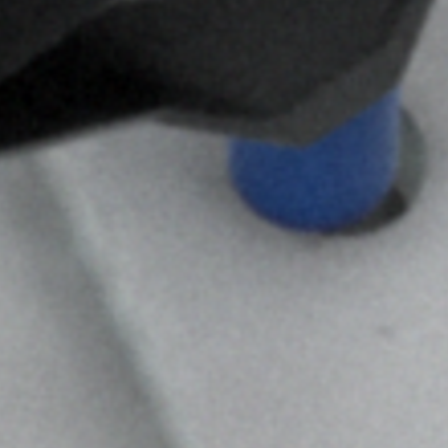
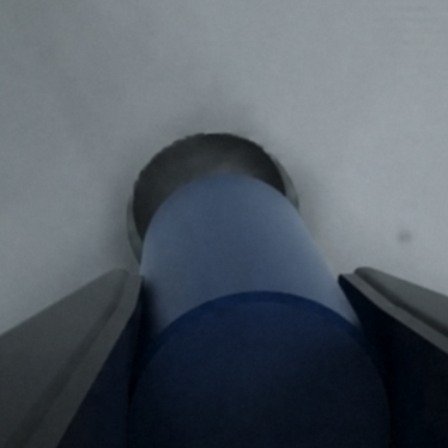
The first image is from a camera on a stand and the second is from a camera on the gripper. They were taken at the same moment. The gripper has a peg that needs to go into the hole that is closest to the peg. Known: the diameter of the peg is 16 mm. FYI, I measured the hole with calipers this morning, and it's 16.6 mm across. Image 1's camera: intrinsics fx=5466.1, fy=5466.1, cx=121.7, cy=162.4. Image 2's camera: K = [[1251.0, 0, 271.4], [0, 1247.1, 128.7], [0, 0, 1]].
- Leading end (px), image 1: x=312, y=160
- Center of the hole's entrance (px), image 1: x=337, y=157
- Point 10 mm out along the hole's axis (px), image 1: x=346, y=102
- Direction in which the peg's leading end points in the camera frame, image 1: [0.02, 0.49, 0.87]
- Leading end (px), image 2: x=226, y=254
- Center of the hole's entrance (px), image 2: x=213, y=218
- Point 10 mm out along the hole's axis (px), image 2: x=216, y=230
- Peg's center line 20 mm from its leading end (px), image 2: x=236, y=304
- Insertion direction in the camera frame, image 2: [-0.08, -0.03, 1.00]
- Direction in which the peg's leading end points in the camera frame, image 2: [-0.07, -0.10, 0.99]
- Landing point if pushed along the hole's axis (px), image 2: x=225, y=250
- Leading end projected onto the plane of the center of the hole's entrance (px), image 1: x=309, y=175

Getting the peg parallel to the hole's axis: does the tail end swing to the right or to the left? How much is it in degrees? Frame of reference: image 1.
3° right

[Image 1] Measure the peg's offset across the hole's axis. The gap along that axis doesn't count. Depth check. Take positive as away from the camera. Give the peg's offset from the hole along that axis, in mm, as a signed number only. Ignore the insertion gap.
-2.5

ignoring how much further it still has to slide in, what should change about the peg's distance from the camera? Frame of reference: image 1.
make it farther

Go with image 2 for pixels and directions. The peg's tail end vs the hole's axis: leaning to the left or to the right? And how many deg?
0°
